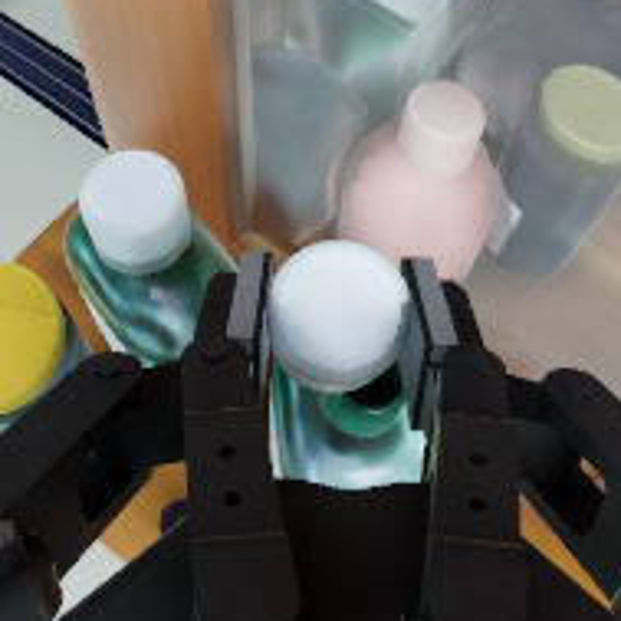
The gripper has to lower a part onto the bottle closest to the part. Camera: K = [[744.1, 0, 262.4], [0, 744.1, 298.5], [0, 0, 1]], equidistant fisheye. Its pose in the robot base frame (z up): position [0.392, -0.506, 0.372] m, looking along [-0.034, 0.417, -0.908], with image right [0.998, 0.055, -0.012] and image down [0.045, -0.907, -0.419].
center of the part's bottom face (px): [333, 327]
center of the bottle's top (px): [371, 372]
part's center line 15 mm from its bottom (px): [337, 316]
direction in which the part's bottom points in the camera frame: [0.03, 0.19, 0.98]
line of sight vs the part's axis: 9.7°
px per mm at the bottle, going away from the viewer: 3.7
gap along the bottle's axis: 16 mm
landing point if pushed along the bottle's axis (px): [328, 352]
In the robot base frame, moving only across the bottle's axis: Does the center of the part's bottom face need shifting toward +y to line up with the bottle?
no
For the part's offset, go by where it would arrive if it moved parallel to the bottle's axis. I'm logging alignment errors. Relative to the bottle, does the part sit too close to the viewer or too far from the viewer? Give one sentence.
It sits too far from the viewer.
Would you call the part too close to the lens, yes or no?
No
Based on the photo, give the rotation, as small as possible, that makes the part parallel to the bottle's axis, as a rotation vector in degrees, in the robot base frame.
[-14, 0, 0]
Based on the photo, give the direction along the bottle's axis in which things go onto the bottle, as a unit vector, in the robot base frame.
[0.00, 0.00, -1.00]
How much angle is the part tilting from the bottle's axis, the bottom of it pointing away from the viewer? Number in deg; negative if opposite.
13.3
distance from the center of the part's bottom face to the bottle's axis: 12 mm
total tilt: 13.6°
